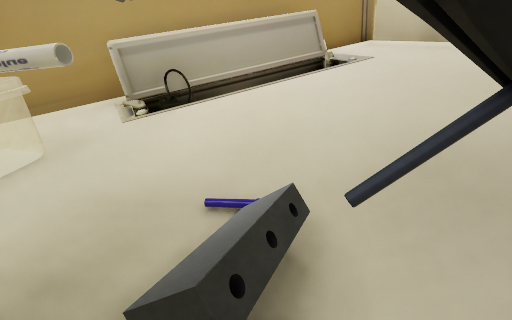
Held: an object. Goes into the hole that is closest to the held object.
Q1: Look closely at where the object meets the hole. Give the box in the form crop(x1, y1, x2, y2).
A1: crop(220, 60, 460, 300)
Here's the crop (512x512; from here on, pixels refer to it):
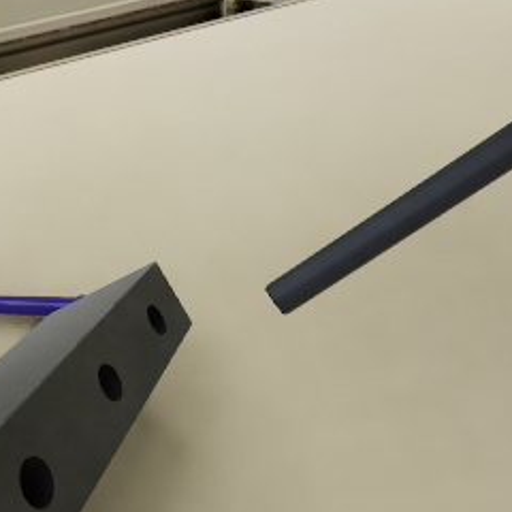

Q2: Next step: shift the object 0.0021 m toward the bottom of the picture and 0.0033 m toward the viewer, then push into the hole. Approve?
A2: Not yet. Tilt the object's back end 11° toward the bottom of the picture and 10° toward the viewer, pivoting on its leading end. Then make that move, and push it straight in.
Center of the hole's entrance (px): (110, 382)
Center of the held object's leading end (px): (274, 301)
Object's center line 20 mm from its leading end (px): (386, 228)
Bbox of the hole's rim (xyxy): [98, 363, 122, 401]
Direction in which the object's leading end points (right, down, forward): [-0.76, 0.59, 0.27]
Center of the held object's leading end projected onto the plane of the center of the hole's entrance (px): (114, 367)
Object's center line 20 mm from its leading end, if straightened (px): (400, 249)
